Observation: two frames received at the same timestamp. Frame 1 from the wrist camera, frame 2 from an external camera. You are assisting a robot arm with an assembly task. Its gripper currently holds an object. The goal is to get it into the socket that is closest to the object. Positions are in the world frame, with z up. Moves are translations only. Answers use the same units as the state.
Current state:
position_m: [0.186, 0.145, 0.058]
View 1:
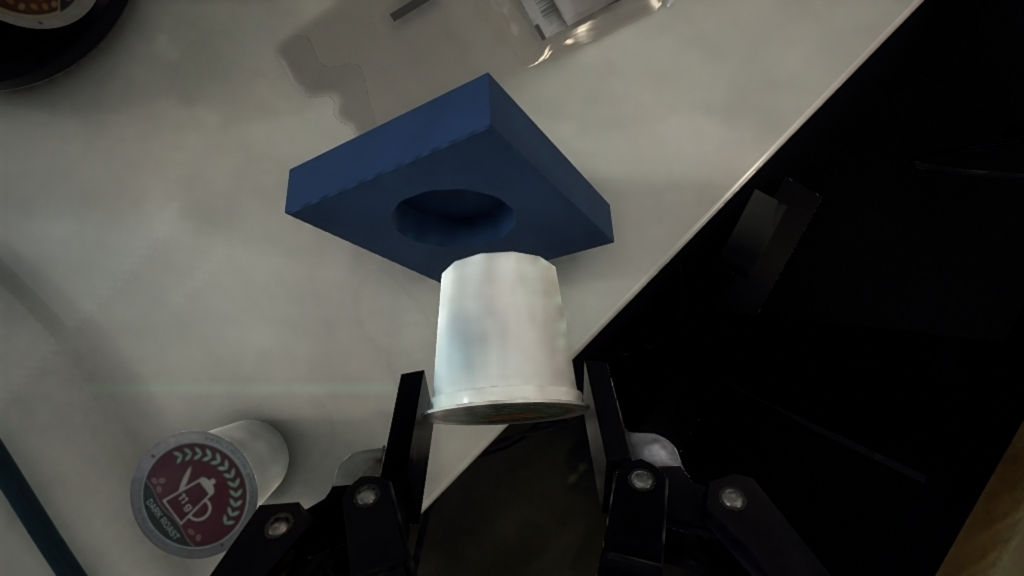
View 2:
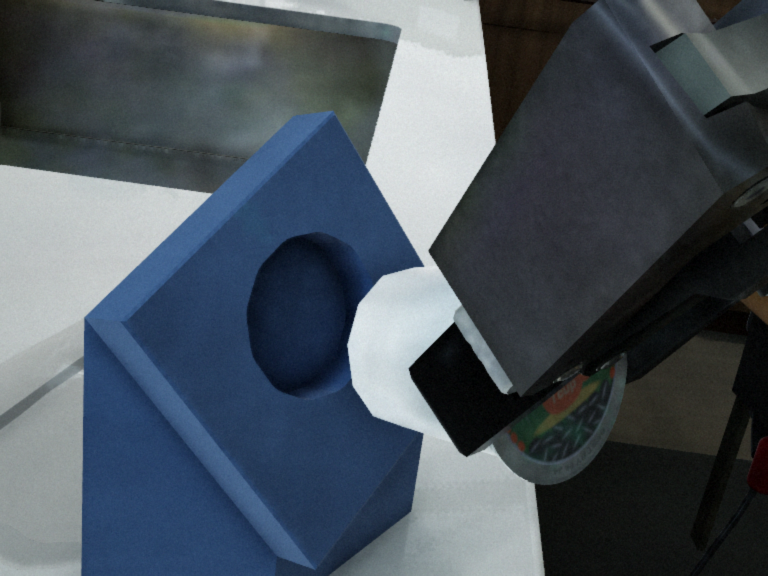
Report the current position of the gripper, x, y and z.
[0.186, 0.145, 0.058]
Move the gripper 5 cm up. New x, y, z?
[0.186, 0.145, 0.108]
